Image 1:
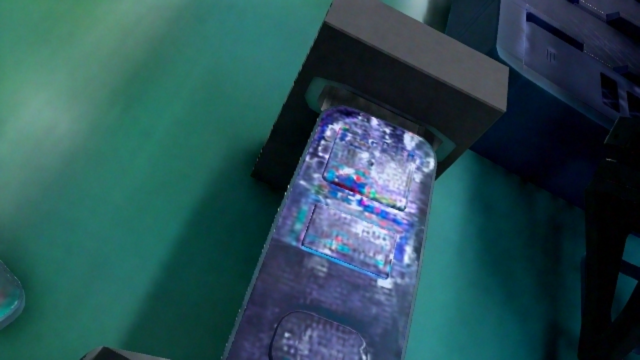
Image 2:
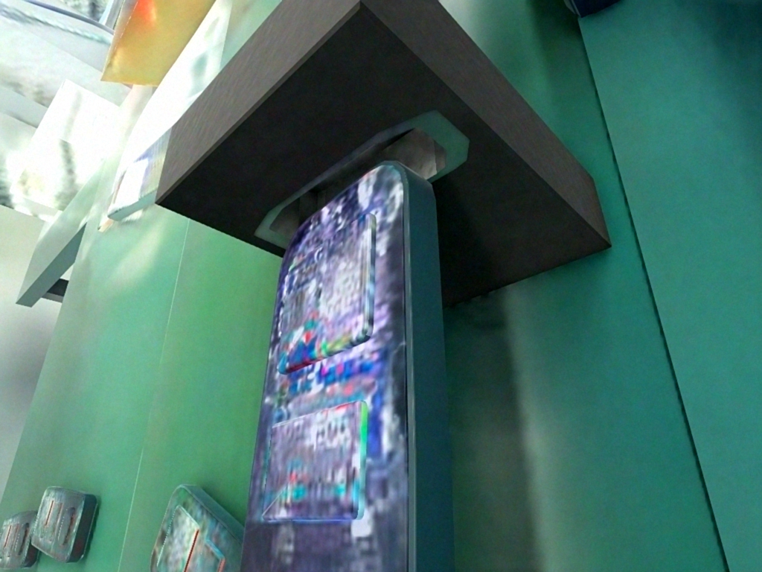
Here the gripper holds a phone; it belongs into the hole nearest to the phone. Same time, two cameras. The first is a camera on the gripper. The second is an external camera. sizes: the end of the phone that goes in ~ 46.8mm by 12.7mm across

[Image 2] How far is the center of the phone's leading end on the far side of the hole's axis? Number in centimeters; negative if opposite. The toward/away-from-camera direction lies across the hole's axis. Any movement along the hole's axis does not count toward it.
-0.1

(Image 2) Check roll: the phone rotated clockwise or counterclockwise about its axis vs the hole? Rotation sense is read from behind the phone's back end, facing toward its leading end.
Counterclockwise

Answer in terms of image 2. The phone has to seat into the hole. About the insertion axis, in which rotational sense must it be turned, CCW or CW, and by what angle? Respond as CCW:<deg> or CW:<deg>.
CW:6

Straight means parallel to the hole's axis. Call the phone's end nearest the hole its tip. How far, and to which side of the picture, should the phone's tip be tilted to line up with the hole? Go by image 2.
2° to the left

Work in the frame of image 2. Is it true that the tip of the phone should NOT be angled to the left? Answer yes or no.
no
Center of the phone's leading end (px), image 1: (380, 127)
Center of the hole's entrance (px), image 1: (379, 122)
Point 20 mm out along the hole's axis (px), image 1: (368, 160)
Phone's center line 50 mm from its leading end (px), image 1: (350, 230)
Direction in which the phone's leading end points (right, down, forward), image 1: [0.26, -0.73, 0.63]
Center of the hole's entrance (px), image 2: (350, 195)
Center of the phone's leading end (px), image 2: (351, 202)
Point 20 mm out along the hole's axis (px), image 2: (349, 270)
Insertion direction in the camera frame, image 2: [-0.02, -0.89, 0.45]
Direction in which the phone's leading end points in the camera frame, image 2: [0.02, -0.89, 0.46]
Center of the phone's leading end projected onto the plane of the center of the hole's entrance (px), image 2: (351, 193)
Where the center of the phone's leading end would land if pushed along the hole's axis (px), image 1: (381, 122)

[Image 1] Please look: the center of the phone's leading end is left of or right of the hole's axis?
Right
